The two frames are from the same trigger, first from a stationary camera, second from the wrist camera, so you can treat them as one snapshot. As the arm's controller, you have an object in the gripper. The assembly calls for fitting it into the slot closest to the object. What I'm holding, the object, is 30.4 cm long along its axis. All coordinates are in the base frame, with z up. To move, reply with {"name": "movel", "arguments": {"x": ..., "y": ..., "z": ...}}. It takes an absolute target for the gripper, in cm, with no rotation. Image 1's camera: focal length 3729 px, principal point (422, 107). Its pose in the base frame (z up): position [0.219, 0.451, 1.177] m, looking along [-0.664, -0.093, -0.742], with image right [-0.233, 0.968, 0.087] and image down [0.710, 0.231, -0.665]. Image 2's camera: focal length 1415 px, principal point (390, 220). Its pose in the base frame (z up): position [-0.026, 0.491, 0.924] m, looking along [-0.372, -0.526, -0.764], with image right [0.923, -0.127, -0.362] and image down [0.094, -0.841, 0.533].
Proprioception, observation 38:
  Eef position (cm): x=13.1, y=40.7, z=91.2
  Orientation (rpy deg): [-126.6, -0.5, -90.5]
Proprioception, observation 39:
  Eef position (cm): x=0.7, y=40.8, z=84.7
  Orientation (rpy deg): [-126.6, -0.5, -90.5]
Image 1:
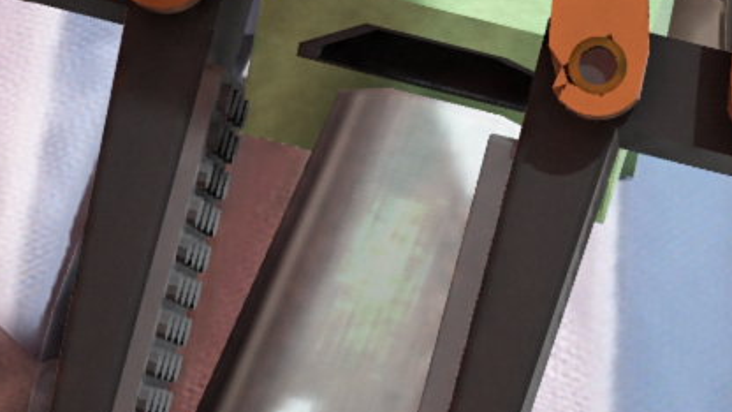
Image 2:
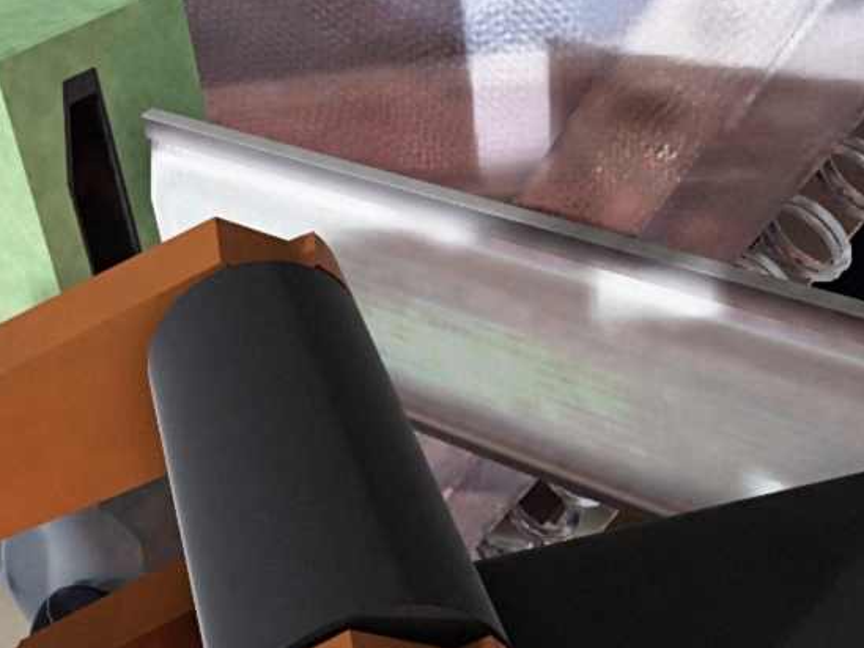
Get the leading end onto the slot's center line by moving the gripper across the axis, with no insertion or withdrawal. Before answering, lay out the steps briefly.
Now at x=0.7, y=40.8, z=84.7
Move by x=0.0, y=-0.4, z=0.0
x: 0.7 + 0.0 = 0.7
y: 40.8 - 0.4 = 40.4
z: 84.7 + 0.0 = 84.7
=> {"name": "movel", "arguments": {"x": 0.7, "y": 40.4, "z": 84.7}}
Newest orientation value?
[-126.6, -0.5, -90.5]
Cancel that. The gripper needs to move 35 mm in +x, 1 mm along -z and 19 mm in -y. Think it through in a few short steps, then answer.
Now at x=0.7, y=40.8, z=84.7
Move by x=3.5, y=-1.9, z=-0.1
x: 0.7 + 3.5 = 4.2
y: 40.8 - 1.9 = 38.9
z: 84.7 - 0.1 = 84.6
=> {"name": "movel", "arguments": {"x": 4.2, "y": 38.9, "z": 84.6}}
